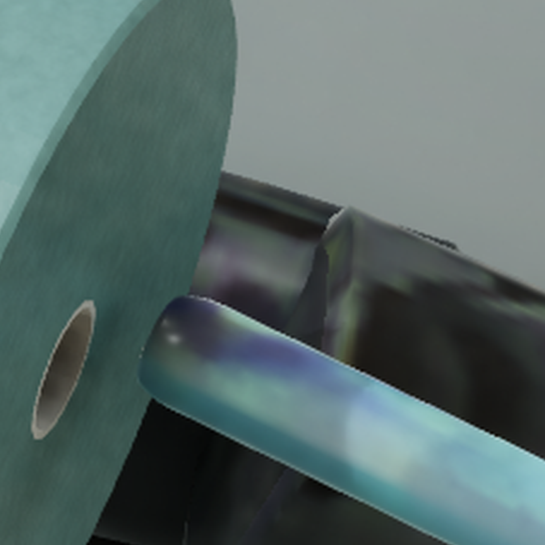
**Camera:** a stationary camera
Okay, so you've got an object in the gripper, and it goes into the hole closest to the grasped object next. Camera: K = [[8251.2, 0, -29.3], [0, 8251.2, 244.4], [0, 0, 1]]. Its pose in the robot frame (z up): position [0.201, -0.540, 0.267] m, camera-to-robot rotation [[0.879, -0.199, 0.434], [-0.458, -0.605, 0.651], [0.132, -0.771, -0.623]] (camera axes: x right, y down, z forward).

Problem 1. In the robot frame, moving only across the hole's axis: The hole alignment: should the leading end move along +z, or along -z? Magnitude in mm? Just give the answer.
+z, 1.5 mm
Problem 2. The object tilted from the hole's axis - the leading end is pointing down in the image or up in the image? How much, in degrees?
up, 4°
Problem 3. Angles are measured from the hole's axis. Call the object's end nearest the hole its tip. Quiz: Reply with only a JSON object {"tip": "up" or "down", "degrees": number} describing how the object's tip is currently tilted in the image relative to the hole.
{"tip": "up", "degrees": 4}
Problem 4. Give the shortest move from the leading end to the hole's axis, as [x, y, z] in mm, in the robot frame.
[-6.1, -4.8, 1.5]
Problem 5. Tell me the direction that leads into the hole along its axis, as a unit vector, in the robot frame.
[-0.62, 0.79, 0.00]
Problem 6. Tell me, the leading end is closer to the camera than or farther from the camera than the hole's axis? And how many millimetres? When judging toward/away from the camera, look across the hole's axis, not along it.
farther, 6.9 mm
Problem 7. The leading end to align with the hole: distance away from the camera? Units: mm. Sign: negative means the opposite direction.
-6.9
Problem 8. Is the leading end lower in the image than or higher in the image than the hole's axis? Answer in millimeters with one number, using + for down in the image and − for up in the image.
-3.9
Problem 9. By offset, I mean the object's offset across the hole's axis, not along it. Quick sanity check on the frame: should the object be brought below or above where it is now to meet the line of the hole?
Below
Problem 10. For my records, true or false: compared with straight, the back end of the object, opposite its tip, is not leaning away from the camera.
False
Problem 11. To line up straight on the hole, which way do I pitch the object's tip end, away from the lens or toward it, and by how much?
Away from the lens, 2°
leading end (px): [155, 337]
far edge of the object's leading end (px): [165, 340]
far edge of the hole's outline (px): [78, 375]
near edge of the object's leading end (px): [146, 333]
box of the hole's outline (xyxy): [35, 308, 91, 432]
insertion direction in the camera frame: [-0.90, -0.35, 0.24]
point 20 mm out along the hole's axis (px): [363, 487]
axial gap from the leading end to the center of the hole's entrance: 3.1 mm
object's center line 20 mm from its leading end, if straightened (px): [452, 453]
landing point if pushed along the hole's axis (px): [110, 319]
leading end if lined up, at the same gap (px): [109, 387]
